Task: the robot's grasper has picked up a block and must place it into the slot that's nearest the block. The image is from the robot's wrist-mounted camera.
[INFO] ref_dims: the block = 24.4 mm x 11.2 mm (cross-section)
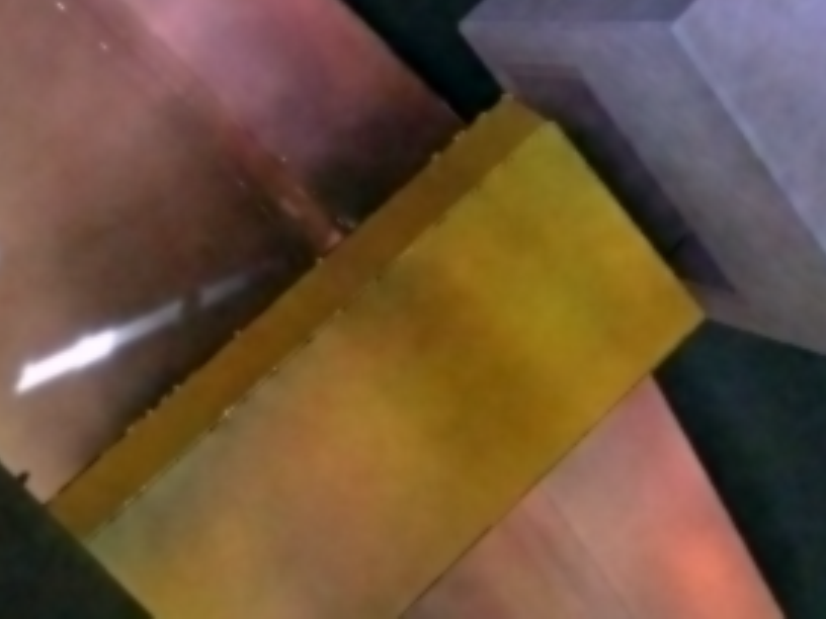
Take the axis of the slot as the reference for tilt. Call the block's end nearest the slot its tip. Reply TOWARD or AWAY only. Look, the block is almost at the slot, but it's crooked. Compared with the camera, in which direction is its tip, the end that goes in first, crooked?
TOWARD
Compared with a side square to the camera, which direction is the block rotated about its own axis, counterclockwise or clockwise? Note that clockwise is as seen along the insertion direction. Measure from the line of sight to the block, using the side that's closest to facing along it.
Clockwise
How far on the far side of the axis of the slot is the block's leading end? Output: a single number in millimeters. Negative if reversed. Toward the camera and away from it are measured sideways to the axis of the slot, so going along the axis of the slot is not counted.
-2
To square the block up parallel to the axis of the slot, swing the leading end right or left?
Left
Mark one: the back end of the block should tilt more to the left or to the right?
right
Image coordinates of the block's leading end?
(606, 201)
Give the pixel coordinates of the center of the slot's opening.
(621, 182)
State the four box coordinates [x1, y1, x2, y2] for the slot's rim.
[510, 74, 738, 294]
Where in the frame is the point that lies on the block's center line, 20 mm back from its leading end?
(438, 358)
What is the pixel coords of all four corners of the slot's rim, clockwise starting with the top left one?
(510, 74), (582, 79), (738, 294), (656, 271)
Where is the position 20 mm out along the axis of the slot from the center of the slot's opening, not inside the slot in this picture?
(476, 344)
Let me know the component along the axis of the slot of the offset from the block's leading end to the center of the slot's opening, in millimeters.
3
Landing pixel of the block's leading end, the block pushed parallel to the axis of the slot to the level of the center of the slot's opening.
(628, 176)
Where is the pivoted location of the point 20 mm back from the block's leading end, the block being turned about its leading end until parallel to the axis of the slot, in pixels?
(454, 370)
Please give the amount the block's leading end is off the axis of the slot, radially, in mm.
2
